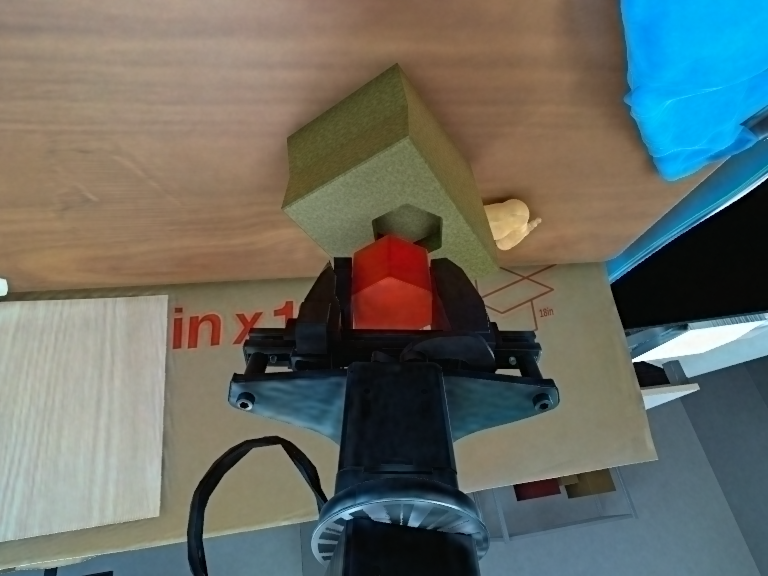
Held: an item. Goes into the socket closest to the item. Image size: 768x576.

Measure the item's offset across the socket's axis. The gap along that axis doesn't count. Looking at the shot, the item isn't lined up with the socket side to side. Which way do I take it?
Right
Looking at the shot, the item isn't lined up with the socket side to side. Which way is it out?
Left
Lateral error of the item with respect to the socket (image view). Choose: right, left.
Left
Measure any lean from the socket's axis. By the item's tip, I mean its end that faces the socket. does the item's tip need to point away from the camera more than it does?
no
